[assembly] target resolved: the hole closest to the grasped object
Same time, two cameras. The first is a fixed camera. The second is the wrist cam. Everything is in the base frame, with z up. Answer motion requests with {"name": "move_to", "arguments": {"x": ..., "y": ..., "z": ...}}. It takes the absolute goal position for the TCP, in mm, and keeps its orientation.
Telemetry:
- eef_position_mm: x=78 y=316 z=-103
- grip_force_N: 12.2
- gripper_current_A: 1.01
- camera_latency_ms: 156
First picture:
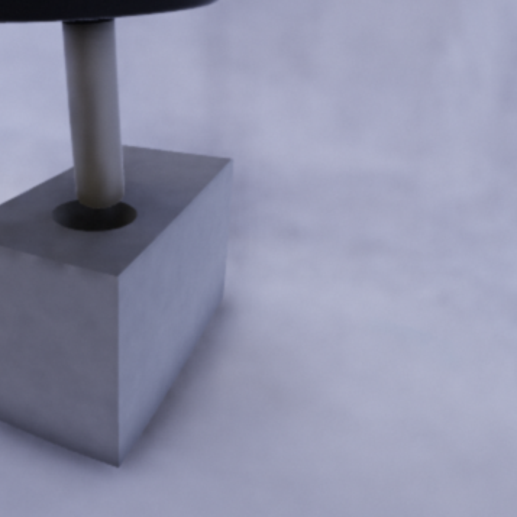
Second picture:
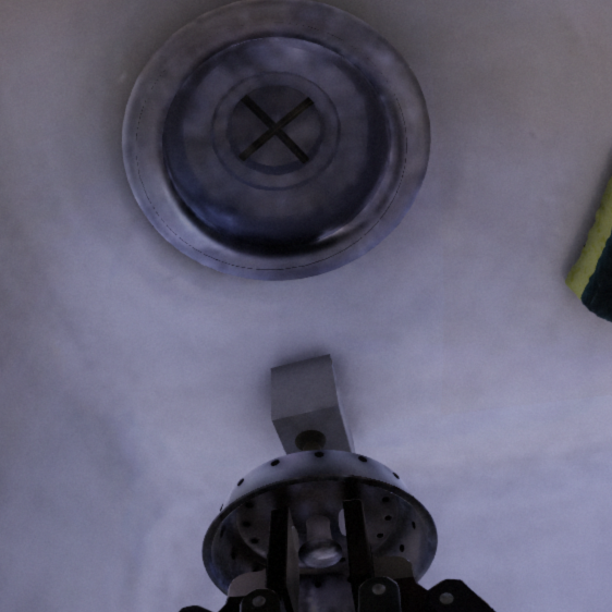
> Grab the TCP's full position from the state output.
x=78 y=316 z=-103
